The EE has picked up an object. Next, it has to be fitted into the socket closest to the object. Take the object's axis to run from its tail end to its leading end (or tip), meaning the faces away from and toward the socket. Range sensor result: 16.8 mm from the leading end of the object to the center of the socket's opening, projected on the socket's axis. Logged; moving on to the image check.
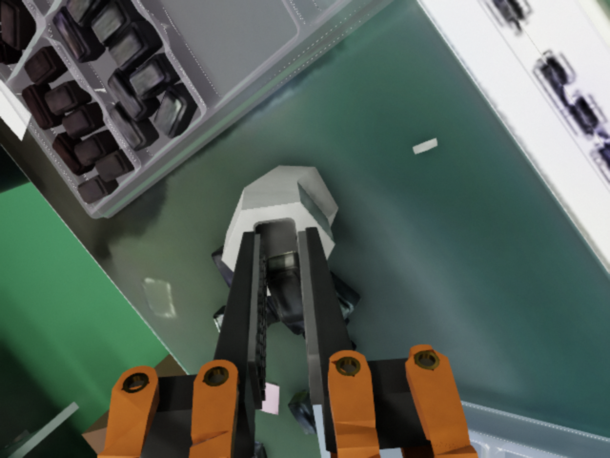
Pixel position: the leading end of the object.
[289, 279]
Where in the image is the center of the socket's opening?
[278, 252]
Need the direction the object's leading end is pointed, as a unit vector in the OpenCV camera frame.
[-0.06, -0.52, 0.85]
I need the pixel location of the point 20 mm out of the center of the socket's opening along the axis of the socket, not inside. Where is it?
[279, 275]
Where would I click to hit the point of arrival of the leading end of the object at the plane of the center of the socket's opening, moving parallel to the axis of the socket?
[287, 259]
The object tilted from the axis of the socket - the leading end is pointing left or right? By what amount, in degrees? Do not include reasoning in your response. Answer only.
right, 1°
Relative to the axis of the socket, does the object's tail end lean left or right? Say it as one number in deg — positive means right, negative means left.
-1
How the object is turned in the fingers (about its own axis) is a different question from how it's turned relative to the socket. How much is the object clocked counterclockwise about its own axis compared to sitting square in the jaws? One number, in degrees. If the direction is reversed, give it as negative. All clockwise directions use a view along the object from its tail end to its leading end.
12
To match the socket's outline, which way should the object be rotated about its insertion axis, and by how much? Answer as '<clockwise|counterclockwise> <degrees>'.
clockwise 8
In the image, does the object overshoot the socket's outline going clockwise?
No.
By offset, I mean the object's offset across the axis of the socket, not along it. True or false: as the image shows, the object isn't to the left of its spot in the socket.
True
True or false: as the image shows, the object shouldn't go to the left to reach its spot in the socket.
False
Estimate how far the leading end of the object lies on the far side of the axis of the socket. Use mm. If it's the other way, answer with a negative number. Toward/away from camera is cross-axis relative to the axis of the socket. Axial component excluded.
4.2
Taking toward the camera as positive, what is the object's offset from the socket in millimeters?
-4.2 mm
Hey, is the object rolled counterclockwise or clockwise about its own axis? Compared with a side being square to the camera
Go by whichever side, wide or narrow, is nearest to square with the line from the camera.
counterclockwise
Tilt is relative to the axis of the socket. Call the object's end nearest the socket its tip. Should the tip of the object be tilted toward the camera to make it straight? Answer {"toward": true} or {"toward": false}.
{"toward": false}
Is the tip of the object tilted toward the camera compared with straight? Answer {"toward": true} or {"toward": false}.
{"toward": true}
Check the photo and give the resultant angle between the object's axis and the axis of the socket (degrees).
7°
